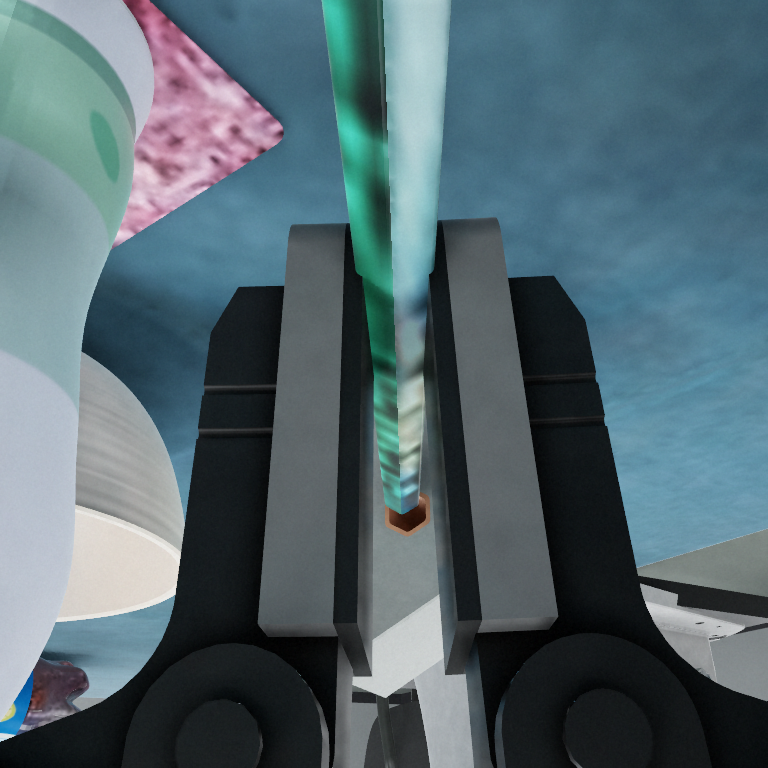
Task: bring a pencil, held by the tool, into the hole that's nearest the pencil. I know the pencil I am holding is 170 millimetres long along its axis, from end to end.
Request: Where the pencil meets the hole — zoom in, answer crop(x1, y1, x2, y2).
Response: crop(330, 430, 470, 570)
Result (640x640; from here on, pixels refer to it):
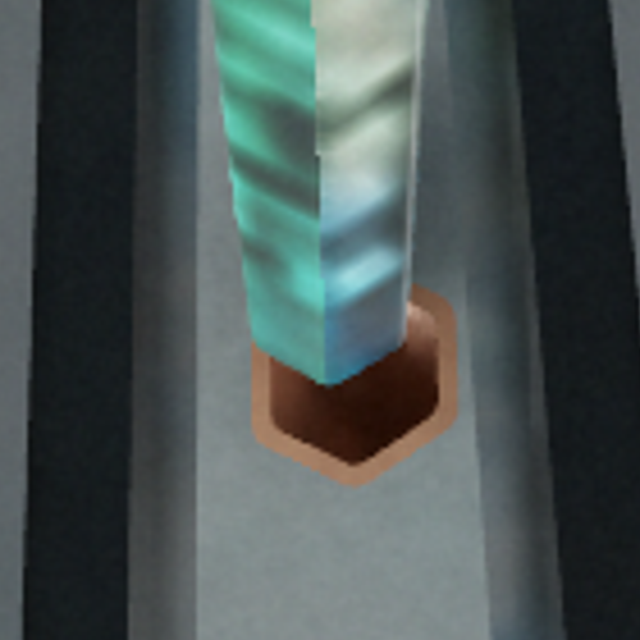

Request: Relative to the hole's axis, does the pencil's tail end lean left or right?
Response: right

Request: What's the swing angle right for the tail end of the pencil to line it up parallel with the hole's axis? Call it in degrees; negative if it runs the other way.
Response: -15

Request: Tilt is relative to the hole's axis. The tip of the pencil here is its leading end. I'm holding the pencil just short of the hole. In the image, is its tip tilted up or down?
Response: Up

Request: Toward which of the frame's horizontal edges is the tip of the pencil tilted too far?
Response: Toward the top edge

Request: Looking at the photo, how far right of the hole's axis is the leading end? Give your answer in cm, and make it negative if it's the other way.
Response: 0.0

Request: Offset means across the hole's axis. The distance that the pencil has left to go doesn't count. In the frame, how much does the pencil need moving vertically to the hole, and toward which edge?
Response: 2 mm, toward the bottom edge
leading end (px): (328, 302)
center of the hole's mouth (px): (353, 371)
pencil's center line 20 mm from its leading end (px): (324, 183)
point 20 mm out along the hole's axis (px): (223, 208)
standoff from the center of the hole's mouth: 0.3 cm
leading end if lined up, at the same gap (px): (333, 346)
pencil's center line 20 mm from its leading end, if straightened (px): (193, 128)
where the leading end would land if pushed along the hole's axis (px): (348, 328)
